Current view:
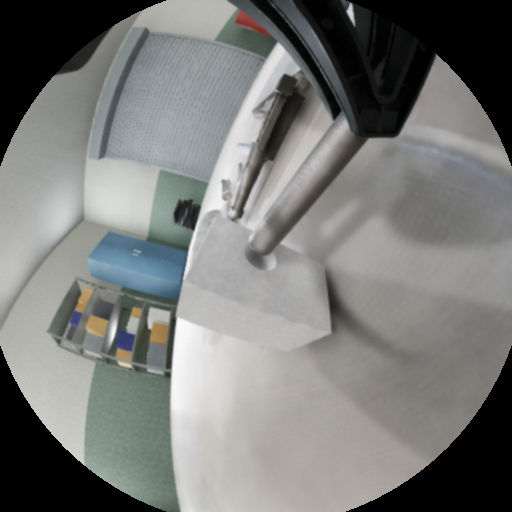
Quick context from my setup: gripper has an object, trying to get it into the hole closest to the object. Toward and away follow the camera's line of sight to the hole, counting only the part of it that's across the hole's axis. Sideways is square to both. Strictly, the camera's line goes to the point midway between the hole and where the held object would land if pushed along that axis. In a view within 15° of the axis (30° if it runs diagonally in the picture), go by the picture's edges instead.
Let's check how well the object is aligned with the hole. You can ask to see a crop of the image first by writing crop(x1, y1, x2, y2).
crop(220, 140, 370, 290)
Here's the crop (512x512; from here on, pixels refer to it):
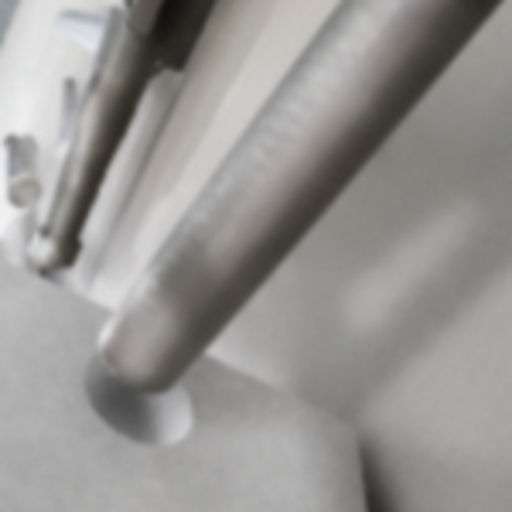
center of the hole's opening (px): (139, 394)
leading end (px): (136, 360)
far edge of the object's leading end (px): (152, 339)
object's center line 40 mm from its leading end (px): (353, 84)
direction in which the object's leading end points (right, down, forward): [-0.47, 0.59, 0.66]
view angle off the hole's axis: 48 degrees
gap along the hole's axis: 5.6 mm
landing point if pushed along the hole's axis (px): (116, 389)
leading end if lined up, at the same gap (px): (160, 367)
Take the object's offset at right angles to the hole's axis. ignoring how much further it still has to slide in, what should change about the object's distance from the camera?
make it farther
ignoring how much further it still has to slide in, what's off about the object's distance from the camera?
it's too close
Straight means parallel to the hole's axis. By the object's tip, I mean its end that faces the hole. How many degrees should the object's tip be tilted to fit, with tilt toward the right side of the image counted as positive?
2°
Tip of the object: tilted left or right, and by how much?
Left by 2°
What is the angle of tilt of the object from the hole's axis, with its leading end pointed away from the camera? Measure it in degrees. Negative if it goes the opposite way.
-1
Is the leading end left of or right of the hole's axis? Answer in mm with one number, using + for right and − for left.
-2.8
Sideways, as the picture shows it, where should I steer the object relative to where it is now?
Further right
